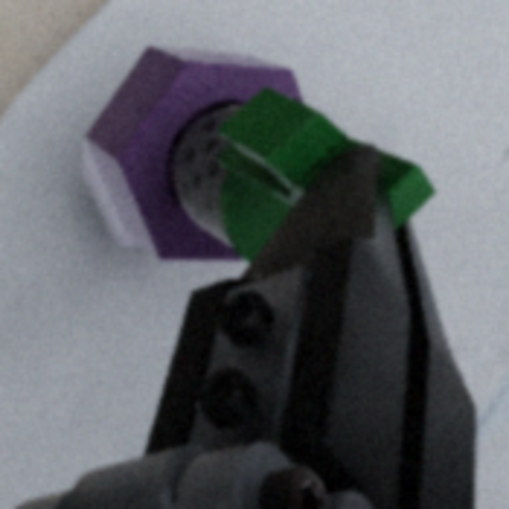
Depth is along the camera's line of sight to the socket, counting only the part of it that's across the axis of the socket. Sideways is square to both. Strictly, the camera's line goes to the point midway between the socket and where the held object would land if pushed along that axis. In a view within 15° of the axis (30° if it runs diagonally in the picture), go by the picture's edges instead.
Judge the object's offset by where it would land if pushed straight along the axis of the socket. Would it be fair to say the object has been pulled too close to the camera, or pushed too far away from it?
pulled
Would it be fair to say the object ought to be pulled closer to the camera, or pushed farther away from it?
pushed
